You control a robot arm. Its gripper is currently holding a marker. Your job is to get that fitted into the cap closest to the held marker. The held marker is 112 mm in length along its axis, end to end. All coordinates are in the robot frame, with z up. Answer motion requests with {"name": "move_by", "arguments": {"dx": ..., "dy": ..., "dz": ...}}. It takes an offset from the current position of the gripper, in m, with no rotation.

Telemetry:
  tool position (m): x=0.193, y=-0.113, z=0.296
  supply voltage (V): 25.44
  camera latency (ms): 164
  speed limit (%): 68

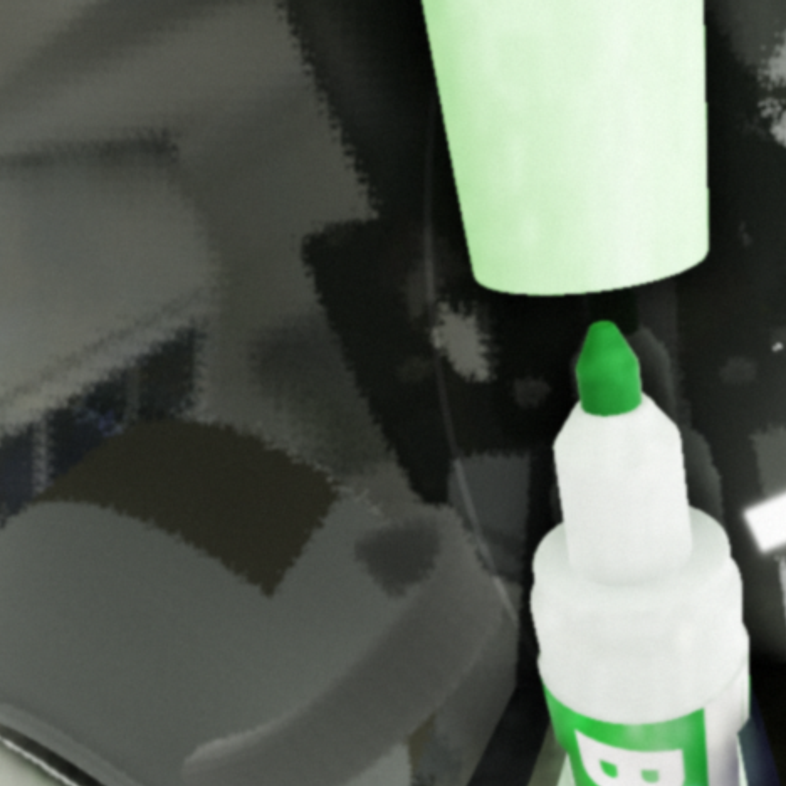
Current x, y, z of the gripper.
x=0.193, y=-0.113, z=0.296
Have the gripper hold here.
{"name": "move_by", "arguments": {"dx": 0.000, "dy": 0.000, "dz": 0.000}}
